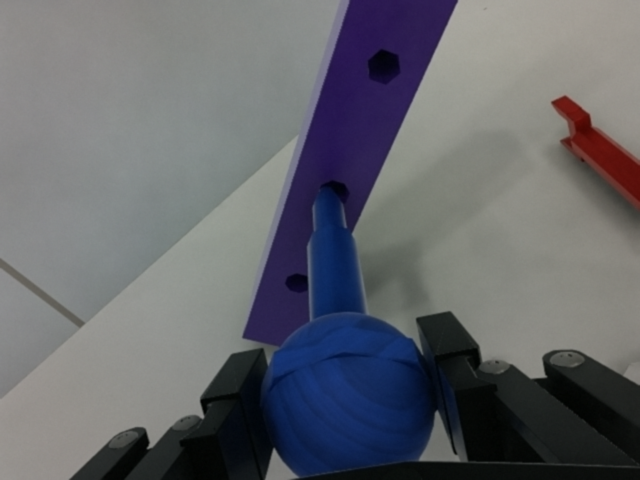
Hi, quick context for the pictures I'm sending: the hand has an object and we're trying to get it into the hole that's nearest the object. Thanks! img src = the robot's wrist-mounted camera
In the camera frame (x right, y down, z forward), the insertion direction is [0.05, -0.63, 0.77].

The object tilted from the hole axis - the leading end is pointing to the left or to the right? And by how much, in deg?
5 degrees left

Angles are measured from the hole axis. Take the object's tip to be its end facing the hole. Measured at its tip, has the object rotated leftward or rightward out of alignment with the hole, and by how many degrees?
Leftward, 5°

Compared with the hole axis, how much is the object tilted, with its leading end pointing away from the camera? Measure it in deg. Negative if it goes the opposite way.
2

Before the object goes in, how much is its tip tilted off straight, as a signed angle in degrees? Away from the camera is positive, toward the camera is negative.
+2°

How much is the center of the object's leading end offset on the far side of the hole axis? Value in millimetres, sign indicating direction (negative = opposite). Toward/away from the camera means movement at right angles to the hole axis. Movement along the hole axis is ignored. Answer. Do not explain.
-3.8

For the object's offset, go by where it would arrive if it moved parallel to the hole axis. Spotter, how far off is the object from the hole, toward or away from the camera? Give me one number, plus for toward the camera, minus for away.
+3.8 mm

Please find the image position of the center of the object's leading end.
(326, 191)

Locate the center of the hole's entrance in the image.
(333, 194)

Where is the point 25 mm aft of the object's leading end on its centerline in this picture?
(330, 236)

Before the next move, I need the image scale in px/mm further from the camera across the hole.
2.4

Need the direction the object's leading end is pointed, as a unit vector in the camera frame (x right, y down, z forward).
[-0.04, -0.60, 0.80]

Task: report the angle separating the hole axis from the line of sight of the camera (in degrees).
34

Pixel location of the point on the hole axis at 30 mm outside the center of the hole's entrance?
(331, 250)

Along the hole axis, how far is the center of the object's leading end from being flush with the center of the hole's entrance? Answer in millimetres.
4.4 mm

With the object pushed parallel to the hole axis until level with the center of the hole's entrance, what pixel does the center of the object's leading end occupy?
(326, 184)

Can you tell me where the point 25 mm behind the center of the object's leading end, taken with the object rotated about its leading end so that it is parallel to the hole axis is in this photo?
(323, 238)

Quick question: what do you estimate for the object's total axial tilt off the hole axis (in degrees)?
6
